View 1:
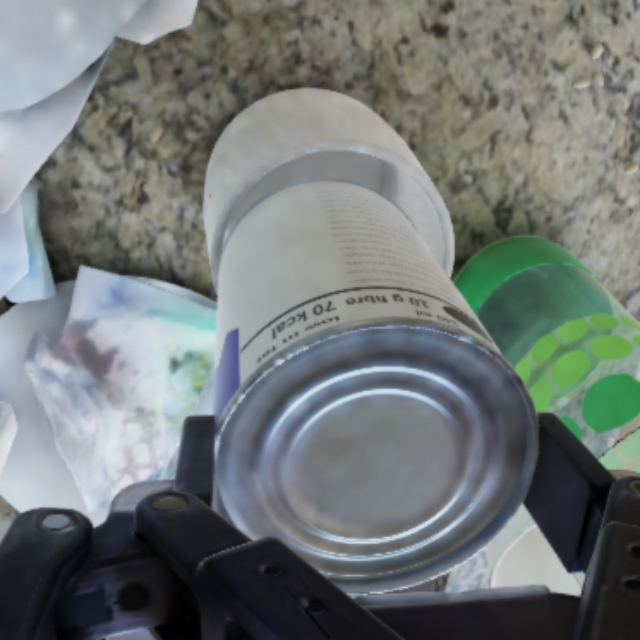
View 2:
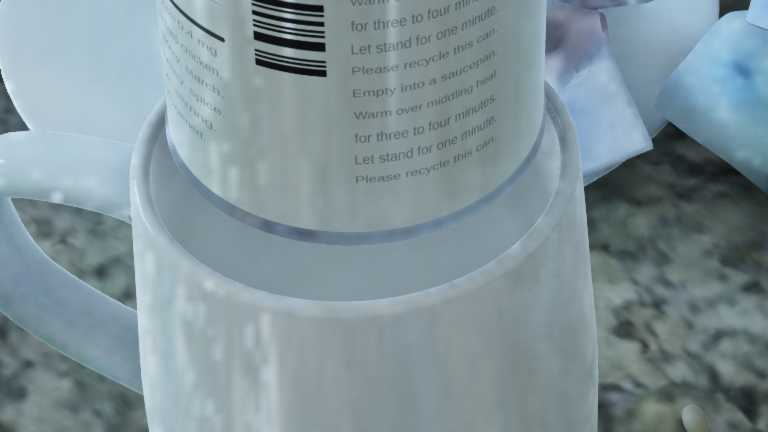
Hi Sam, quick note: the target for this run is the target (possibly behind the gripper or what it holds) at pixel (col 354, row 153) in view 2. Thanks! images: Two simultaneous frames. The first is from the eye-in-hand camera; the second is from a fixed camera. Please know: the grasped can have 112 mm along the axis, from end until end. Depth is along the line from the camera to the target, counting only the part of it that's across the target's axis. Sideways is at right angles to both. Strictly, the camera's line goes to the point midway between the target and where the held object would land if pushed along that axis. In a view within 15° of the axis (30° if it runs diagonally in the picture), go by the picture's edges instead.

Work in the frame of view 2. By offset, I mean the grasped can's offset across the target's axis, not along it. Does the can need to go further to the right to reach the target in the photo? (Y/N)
N

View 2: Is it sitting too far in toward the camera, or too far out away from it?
Too far out away from it

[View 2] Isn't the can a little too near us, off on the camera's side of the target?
No

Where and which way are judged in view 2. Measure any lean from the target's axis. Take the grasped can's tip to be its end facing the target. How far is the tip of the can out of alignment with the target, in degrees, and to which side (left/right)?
2 degrees, left

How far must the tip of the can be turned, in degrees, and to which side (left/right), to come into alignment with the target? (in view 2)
2 degrees, right
